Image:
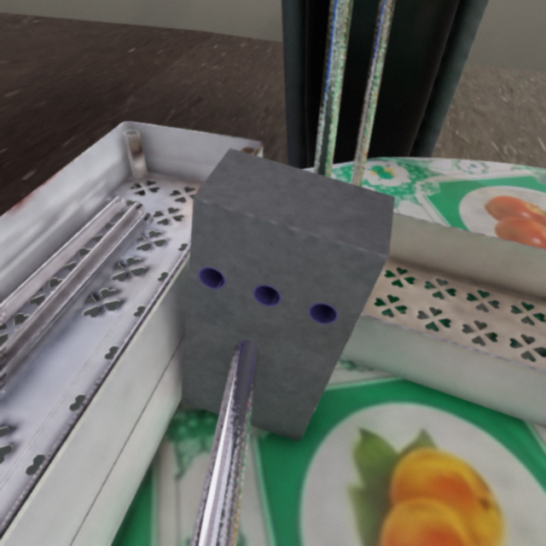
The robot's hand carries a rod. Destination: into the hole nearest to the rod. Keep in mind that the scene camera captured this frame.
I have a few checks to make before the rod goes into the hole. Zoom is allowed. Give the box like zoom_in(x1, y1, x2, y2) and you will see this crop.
zoom_in(160, 240, 330, 410)
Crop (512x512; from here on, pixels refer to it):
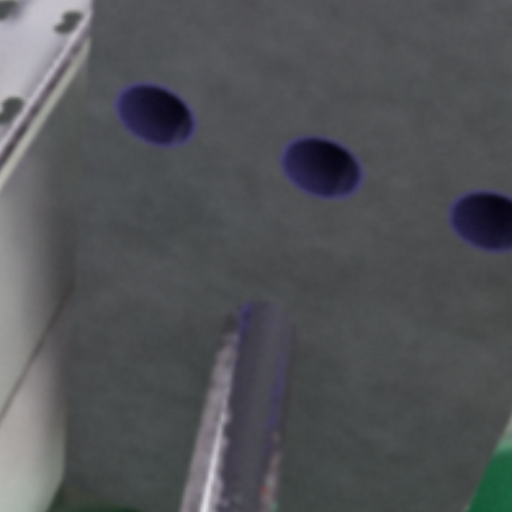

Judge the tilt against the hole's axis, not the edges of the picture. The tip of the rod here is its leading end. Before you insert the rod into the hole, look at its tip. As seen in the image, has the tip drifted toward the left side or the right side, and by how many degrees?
The left side, 5.9 degrees

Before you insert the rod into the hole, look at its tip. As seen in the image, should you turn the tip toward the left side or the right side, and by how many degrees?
The right side, 5.9 degrees

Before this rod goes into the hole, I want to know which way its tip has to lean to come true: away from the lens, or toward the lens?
Toward the lens

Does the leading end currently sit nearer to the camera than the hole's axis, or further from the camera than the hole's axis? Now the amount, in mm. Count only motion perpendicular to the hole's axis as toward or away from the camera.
Nearer, 0.1 mm

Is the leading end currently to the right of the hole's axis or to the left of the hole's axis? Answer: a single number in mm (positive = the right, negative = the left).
+0.3

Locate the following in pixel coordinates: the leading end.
(259,334)

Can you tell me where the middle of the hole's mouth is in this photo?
(321,168)

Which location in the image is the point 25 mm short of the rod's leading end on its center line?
(232,488)

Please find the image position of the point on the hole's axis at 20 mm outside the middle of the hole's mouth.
(270,299)

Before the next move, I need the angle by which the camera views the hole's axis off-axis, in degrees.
46.3 degrees

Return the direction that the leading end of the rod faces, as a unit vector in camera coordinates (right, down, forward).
[0.03, -0.34, 0.94]

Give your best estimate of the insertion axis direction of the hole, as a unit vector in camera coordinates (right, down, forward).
[0.25, -0.64, 0.73]

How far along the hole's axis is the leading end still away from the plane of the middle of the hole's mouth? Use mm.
24.6 mm

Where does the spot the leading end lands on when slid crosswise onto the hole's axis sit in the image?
(256,333)

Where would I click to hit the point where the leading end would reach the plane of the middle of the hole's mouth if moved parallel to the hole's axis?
(323,168)
